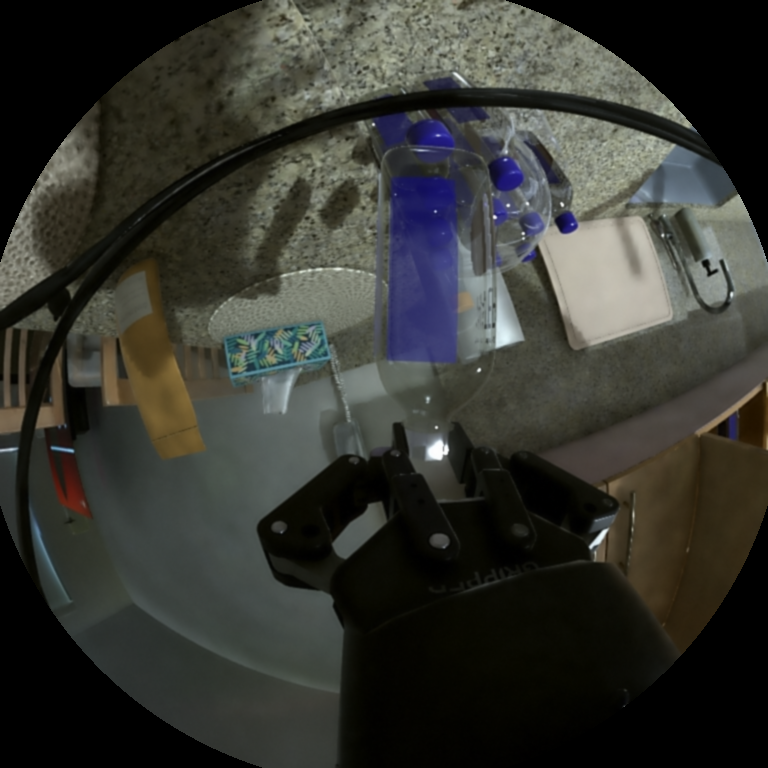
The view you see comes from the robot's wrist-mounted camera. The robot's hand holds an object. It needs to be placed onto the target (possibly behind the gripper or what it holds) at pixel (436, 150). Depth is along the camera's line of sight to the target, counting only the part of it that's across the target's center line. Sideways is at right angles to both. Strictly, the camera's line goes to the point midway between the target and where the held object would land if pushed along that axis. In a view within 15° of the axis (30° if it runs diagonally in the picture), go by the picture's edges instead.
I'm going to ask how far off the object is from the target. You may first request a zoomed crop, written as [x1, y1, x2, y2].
[340, 140, 560, 360]
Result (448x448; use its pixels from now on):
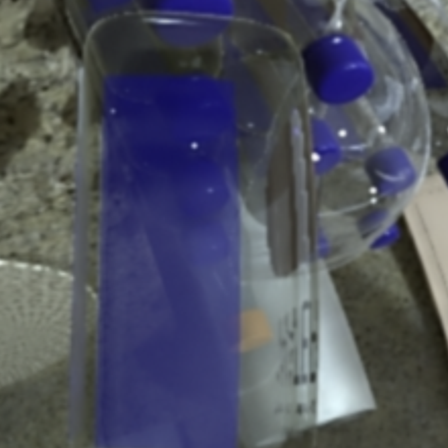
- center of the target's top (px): (195, 21)
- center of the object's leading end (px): (186, 60)
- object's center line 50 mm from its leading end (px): (189, 197)
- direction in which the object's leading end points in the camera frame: [0.03, -0.99, -0.15]
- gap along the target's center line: 19.6 mm
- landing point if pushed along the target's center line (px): (165, 24)
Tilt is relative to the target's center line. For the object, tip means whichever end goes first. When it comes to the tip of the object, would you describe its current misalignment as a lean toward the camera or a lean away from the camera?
Toward
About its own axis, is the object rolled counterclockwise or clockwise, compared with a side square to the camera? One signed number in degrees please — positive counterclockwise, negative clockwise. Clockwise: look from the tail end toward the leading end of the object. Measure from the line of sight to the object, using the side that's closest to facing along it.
-7
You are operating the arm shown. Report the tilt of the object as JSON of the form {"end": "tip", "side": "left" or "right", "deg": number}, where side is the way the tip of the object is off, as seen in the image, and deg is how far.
{"end": "tip", "side": "right", "deg": 20}
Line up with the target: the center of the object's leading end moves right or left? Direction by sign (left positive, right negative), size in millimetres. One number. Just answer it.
-9.3
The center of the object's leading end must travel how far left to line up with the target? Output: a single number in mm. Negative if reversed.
-9.3
